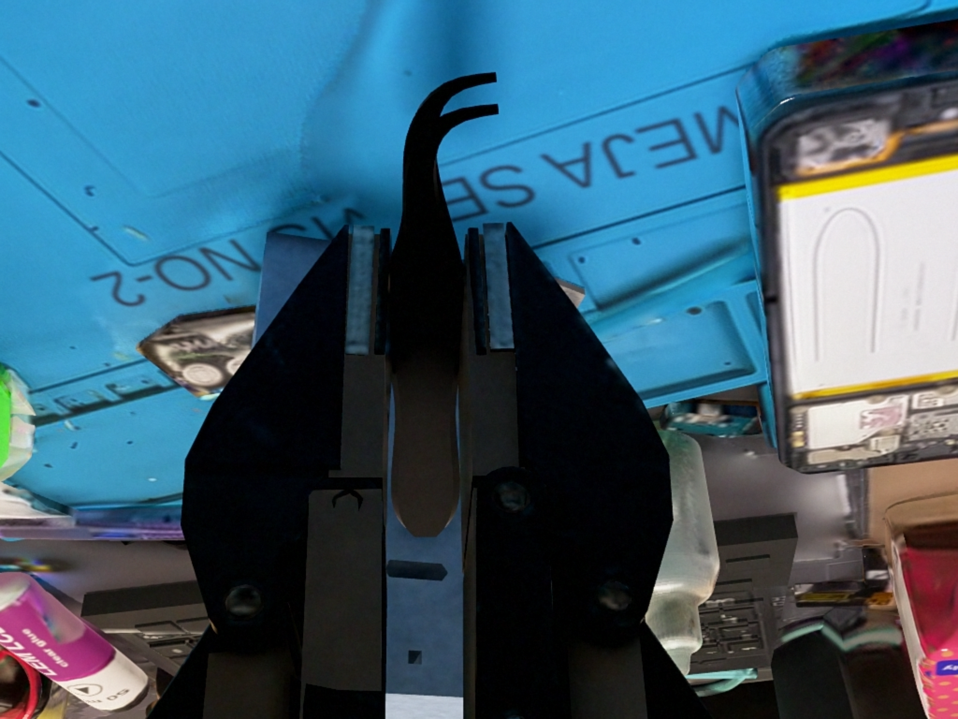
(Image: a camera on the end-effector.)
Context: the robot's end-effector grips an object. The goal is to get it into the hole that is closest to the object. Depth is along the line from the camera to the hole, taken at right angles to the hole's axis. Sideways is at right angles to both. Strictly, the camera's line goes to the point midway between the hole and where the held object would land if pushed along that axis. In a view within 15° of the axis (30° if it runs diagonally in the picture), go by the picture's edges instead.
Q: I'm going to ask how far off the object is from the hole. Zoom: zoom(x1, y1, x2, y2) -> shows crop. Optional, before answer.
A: zoom(260, 400, 520, 660)
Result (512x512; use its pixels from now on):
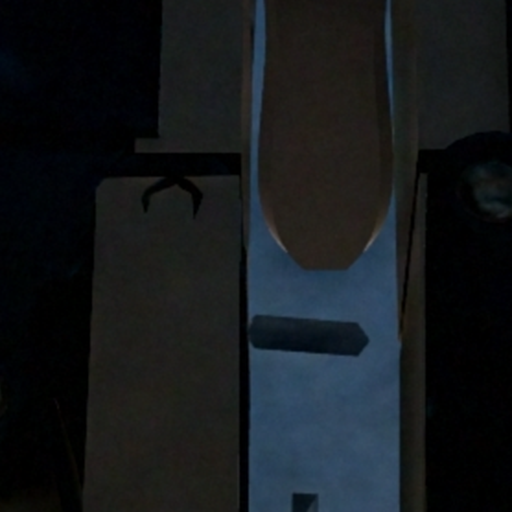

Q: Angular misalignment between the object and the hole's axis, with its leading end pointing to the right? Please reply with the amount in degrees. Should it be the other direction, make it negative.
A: 12

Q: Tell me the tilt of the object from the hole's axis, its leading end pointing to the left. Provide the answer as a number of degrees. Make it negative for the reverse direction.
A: -12

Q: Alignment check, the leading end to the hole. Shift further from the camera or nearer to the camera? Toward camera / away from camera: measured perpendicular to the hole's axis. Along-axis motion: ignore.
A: further

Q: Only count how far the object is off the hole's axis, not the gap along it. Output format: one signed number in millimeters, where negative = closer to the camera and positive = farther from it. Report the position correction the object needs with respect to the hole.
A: 3.4

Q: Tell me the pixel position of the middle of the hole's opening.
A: [306, 335]

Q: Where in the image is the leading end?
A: [325, 259]

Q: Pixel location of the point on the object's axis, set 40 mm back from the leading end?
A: [327, 25]

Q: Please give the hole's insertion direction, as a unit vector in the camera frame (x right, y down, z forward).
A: [-0.25, 0.53, 0.81]

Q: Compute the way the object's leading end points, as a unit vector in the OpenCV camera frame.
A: [-0.04, 0.60, 0.80]

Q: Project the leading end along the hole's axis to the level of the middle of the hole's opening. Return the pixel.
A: [276, 353]

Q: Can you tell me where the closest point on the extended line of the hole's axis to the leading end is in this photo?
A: [357, 240]

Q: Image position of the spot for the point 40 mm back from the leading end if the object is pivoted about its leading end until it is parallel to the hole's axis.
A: [430, 57]
